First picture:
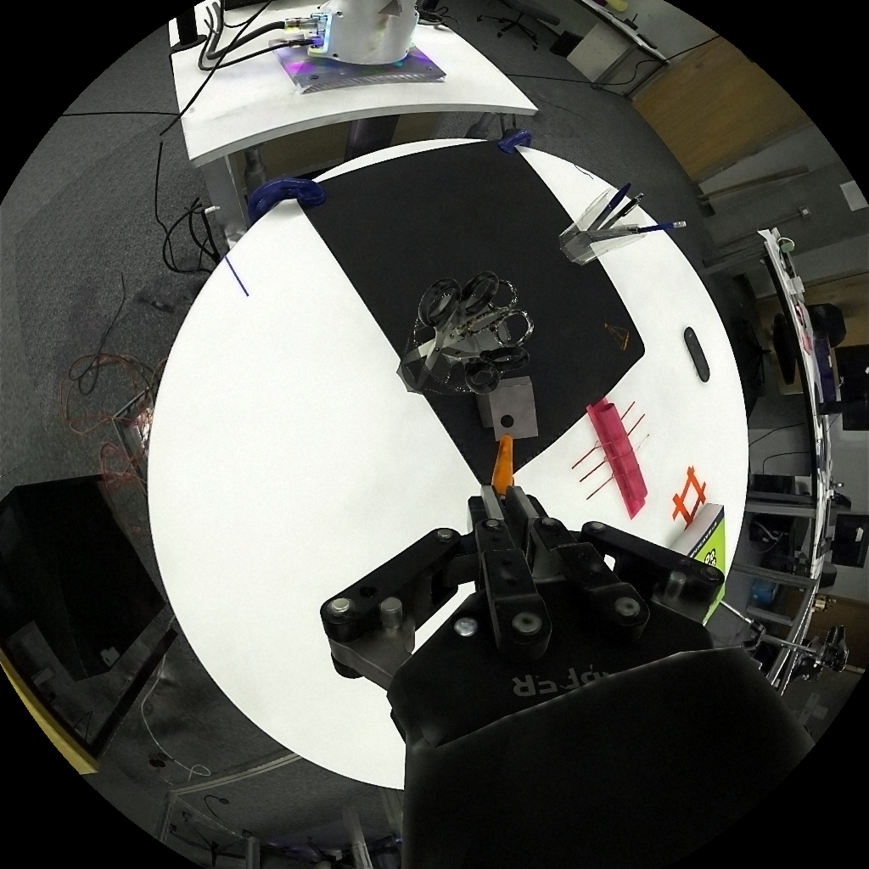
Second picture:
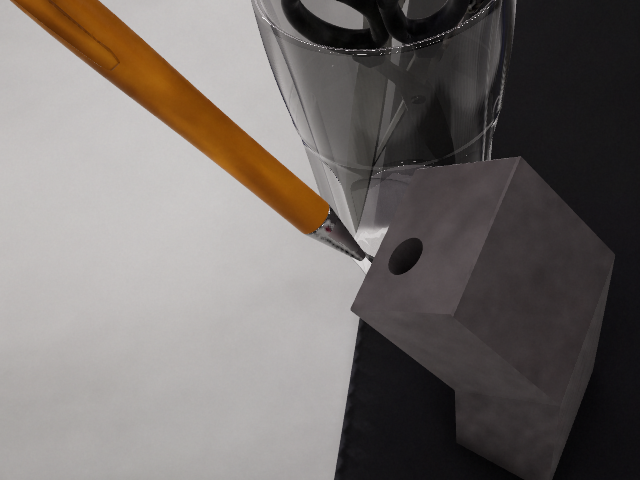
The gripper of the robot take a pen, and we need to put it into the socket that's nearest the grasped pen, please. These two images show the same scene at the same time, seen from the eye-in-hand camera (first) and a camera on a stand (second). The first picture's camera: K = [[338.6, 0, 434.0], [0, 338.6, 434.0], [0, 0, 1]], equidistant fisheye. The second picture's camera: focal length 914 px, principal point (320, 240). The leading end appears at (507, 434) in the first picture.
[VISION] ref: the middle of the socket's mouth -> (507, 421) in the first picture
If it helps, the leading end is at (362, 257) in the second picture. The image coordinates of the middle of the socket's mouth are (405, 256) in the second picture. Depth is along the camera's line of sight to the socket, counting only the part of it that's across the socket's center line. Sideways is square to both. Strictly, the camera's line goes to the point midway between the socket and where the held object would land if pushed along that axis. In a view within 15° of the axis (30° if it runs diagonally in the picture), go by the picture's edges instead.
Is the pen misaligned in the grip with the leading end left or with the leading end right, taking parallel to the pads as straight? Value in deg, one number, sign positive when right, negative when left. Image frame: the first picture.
13
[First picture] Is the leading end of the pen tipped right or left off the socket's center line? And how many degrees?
0 degrees
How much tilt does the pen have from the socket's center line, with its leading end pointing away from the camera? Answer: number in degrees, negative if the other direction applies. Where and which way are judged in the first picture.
0
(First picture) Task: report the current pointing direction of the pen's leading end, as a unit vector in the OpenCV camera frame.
[0.23, -0.29, 0.93]
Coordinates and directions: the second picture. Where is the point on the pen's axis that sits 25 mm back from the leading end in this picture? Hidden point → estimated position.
(295, 202)
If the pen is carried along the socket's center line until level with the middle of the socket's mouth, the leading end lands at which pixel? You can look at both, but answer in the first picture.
(507, 430)
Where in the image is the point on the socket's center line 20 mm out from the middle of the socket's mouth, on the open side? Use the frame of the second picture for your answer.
(356, 214)
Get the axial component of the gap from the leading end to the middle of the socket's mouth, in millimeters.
11.8
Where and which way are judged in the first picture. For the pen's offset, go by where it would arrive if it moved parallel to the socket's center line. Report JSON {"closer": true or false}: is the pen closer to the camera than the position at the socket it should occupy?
{"closer": false}
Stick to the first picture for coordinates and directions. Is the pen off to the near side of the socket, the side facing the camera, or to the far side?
far
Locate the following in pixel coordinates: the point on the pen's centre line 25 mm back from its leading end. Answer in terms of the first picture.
(506, 443)
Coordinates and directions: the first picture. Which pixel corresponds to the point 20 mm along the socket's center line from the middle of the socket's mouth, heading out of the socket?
(506, 427)
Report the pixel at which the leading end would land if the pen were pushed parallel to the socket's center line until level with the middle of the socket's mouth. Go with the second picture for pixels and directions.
(391, 281)
